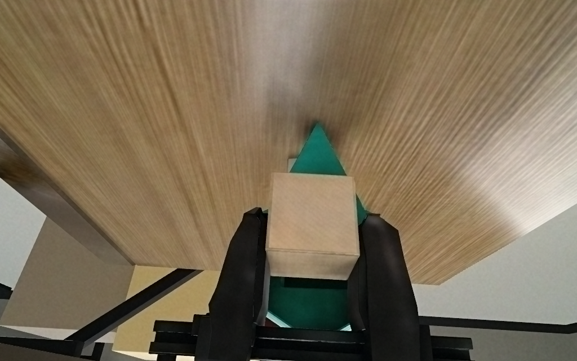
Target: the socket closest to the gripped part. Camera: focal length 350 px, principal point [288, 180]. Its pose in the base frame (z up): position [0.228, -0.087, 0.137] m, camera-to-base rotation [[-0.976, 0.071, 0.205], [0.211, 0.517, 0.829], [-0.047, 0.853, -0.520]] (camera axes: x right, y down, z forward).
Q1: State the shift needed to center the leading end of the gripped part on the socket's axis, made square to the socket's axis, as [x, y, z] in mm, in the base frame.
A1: [-3.1, 0.5, -1.7]

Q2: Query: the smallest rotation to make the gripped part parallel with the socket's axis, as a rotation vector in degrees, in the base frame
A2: [0, 0, 4]

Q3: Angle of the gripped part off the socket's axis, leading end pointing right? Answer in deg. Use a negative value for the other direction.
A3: -4.2

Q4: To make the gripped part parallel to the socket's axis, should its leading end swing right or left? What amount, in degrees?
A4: Right, 4.2°

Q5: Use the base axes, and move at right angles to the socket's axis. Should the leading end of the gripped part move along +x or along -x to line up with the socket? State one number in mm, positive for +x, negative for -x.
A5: -3.1

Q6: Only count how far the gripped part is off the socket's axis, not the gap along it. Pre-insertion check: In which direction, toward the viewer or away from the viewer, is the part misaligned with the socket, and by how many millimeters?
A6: Toward the viewer, 1.6 mm

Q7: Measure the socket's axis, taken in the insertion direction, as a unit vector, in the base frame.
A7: [0.15, 0.99, 0.00]

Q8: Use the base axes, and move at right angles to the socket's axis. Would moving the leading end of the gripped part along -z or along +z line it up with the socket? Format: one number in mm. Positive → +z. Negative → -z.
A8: -1.7
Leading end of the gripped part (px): [309, 242]
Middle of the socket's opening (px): [316, 254]
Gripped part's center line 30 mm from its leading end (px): [314, 210]
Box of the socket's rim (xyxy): [280, 223, 353, 289]
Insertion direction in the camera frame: [0.06, 0.52, 0.85]
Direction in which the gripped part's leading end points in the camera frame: [-0.01, 0.52, 0.85]
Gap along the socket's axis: 19.0 mm
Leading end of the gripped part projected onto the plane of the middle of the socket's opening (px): [309, 258]
